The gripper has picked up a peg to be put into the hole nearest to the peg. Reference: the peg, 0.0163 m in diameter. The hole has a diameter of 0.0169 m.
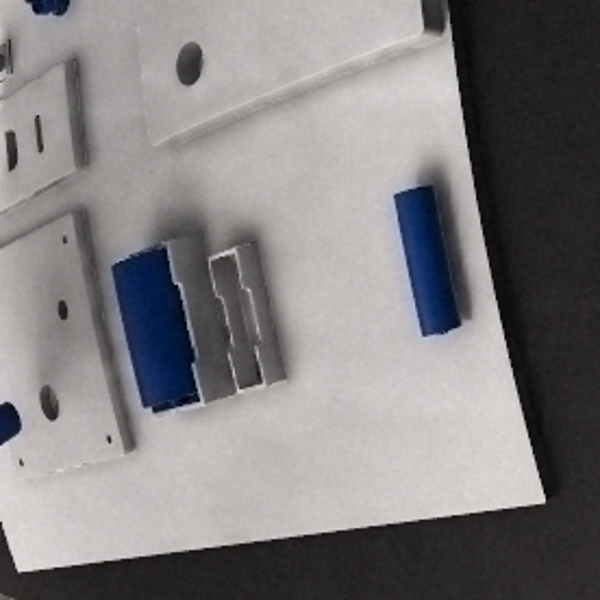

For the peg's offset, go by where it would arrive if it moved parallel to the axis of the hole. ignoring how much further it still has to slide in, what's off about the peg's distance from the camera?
it's too far

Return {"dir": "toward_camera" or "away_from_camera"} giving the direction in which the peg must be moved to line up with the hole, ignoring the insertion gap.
{"dir": "toward_camera"}

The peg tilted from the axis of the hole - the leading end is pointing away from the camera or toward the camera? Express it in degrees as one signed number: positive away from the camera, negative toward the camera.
0

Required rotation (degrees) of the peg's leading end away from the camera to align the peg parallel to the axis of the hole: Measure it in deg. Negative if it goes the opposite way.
0
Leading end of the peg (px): [12, 417]
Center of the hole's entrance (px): [48, 402]
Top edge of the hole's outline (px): [44, 384]
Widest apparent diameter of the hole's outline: 37 px
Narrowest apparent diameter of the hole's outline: 17 px
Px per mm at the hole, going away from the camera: 1.0
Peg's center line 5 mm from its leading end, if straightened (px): [4, 420]
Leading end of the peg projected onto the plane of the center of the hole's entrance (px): [38, 407]
